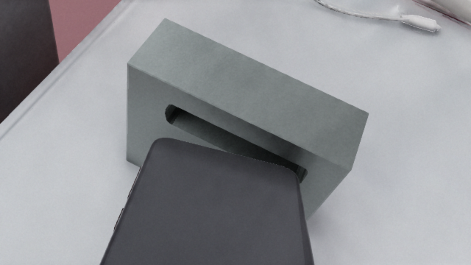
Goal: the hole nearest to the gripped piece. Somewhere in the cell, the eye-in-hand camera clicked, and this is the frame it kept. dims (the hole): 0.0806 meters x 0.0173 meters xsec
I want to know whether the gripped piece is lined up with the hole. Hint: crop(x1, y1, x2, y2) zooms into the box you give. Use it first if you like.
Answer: crop(70, 0, 330, 260)
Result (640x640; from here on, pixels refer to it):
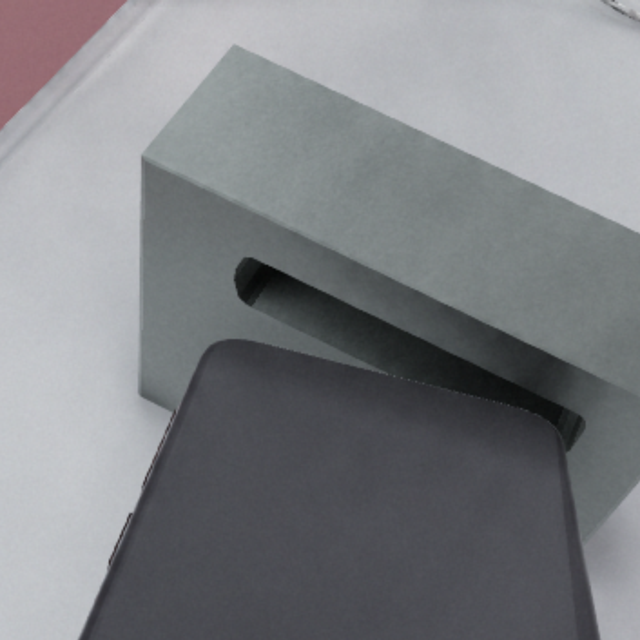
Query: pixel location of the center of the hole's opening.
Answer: (404, 356)
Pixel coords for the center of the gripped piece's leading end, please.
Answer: (382, 392)
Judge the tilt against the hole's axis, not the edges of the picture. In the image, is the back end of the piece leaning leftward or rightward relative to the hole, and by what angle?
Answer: Rightward, 11°
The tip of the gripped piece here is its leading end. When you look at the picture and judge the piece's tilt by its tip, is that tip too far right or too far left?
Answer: The tip is too far left.
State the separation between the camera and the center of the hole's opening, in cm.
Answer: 23.5 cm
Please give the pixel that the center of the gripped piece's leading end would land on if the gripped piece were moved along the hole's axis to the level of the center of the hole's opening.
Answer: (402, 354)
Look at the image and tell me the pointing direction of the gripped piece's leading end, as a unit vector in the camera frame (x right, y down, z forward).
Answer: [0.02, -0.43, 0.90]
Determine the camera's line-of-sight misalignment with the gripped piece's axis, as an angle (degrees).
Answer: 29°
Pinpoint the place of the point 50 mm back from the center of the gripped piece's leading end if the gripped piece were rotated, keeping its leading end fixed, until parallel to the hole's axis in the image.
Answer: (270, 602)
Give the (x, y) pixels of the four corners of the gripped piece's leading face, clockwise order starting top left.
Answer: (232, 331), (539, 409), (524, 450), (222, 375)
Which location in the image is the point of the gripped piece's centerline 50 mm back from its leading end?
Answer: (368, 539)
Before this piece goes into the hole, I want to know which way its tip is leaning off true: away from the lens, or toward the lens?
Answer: Away from the lens
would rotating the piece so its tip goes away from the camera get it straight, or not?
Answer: no
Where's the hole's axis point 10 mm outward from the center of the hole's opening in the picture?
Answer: (385, 392)
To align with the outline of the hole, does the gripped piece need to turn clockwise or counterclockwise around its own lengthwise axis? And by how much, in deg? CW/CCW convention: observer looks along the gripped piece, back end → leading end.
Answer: clockwise, 3°
